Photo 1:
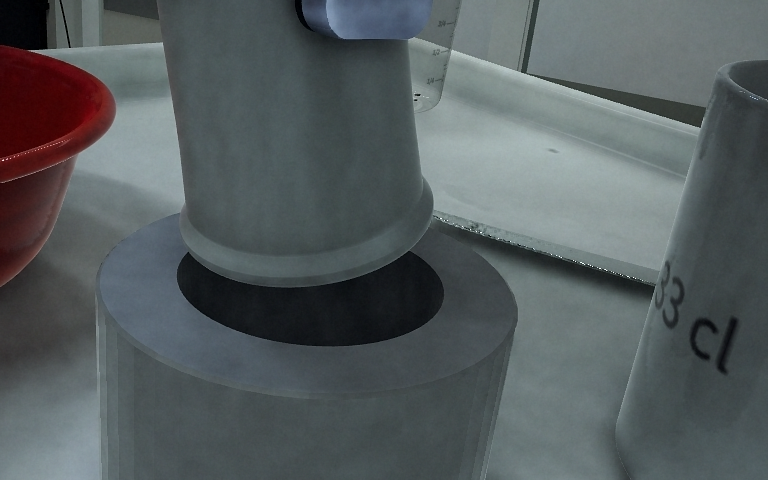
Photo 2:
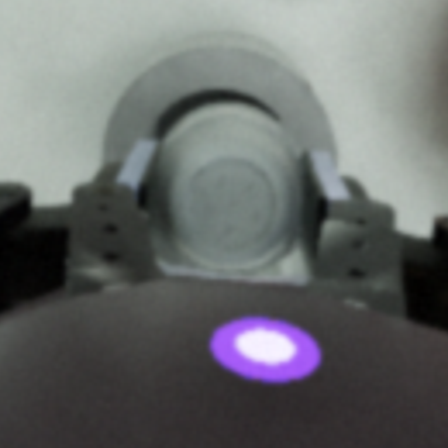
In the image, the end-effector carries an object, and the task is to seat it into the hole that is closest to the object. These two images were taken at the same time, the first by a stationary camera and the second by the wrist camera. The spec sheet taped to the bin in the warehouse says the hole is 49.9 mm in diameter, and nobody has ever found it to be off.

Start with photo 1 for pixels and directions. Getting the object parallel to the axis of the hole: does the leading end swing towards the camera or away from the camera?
towards

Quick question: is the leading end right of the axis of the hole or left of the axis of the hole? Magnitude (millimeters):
left, 1.9 mm

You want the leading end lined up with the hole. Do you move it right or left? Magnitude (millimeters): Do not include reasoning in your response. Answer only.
right, 1.9 mm

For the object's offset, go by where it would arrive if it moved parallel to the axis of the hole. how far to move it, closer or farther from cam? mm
closer, 3.0 mm

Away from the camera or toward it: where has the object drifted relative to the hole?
Away from it

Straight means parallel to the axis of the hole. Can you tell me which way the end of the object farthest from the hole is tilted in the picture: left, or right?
Left

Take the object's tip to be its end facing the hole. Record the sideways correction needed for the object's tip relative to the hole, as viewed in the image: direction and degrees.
Left, 10°

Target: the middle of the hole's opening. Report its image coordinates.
(312, 276)

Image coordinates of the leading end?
(308, 215)

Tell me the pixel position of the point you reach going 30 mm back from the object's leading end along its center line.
(289, 62)

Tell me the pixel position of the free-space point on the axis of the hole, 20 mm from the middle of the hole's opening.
(321, 177)

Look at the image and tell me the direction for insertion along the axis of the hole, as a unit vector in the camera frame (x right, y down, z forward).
[-0.11, 0.91, 0.40]

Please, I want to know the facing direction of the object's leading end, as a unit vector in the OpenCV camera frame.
[0.05, 0.84, 0.55]

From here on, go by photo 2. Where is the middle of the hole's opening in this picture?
(218, 164)

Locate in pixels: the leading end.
(228, 177)

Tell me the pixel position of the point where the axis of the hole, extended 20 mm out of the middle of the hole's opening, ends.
(216, 183)

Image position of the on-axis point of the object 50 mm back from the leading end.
(229, 193)

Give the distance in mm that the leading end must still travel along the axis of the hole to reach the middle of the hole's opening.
11.1 mm

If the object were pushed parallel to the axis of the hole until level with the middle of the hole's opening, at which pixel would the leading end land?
(229, 166)

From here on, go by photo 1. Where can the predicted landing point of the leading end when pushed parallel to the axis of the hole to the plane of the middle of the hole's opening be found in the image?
(303, 268)
